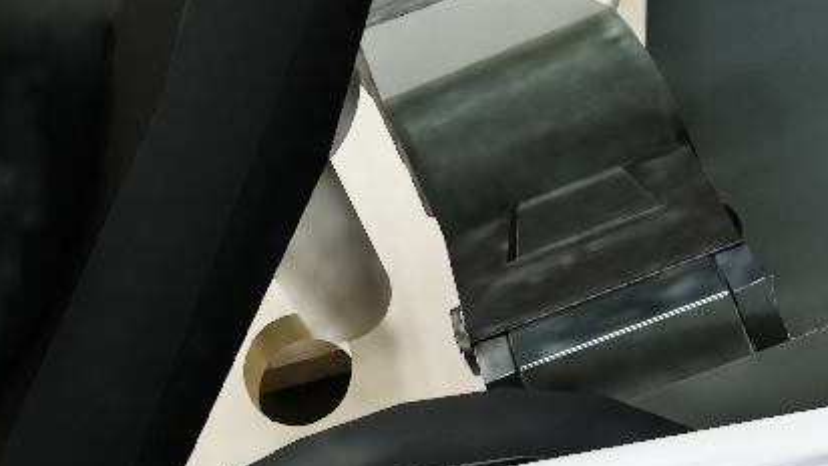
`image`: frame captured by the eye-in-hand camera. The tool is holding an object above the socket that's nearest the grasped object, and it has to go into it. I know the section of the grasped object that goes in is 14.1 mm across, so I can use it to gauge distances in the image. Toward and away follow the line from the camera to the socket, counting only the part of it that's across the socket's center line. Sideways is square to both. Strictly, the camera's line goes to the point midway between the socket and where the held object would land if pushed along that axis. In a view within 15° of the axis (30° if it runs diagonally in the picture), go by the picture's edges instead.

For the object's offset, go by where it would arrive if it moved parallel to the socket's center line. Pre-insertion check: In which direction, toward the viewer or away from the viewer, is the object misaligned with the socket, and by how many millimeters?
Away from the viewer, 1.4 mm
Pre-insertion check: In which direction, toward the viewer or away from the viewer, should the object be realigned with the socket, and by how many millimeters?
Toward the viewer, 1.4 mm
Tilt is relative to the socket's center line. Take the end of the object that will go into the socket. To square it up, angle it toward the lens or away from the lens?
Away from the lens
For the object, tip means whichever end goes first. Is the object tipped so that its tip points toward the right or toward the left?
Its tip points toward the right.
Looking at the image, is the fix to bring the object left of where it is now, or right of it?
The fix is to bring it left.
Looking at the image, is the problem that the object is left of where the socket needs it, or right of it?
It's right of it.
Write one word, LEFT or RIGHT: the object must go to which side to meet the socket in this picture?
LEFT
